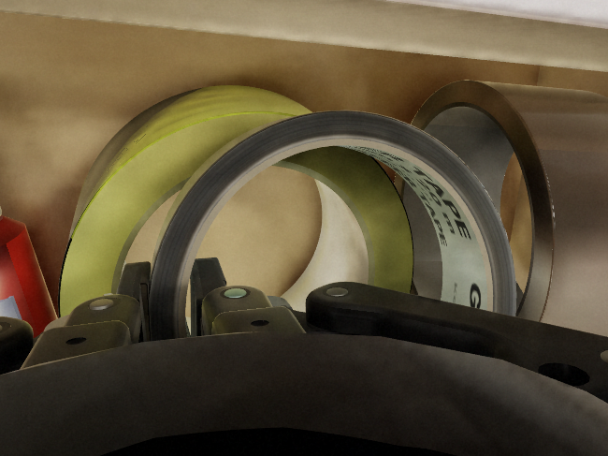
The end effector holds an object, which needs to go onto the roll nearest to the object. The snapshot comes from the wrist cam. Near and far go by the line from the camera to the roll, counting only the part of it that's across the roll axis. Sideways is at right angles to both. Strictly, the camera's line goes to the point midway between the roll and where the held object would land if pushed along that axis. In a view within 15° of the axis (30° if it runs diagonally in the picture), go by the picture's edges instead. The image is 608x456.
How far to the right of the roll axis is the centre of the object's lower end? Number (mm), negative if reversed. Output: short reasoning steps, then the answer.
Leading end at (319, 279), roll at (250, 288)
Gap along the axis ≈ 15.1 mm
Pushed straight on, it lands at (304, 255)
Its miss has a component of 63.2 px right
Scale that way ≈ 3.36 px/mm
Offset = 63.2 / 3.36 = 18.8 mm
=> 18.8
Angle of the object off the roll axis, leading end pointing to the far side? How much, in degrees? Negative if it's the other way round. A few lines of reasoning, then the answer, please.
If it were straight, the object would be seen about 33° from end-on
It's seen about 19° from end-on
Its tail end leans 33 - 19 = 14° to the near side, so its leading end points to the far side
=> 14
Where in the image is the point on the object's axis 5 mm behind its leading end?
(324, 283)
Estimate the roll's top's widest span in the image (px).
371 px
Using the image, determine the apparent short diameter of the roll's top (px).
320 px
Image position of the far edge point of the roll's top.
(318, 419)
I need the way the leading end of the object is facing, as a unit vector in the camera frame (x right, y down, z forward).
[-0.23, 0.08, 0.97]
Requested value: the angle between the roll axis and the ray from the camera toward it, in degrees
31°
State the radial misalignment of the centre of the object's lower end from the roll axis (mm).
18.8 mm
